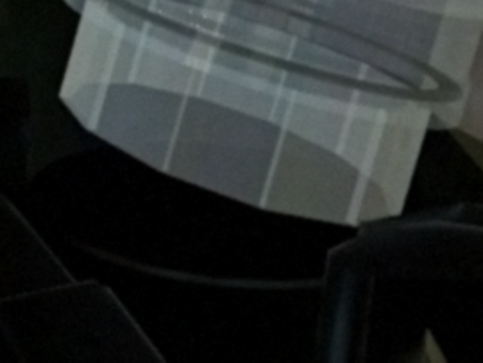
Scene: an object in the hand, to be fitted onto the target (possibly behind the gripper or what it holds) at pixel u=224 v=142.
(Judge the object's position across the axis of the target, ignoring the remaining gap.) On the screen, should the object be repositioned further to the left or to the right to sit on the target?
It should be repositioned further to the left.
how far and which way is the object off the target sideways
1 mm right
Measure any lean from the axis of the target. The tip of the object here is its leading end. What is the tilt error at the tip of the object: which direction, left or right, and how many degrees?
Left, 13.9°
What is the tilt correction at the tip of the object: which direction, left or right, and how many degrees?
Right, 13.9°
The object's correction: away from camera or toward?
Away from the camera.
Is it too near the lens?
Yes
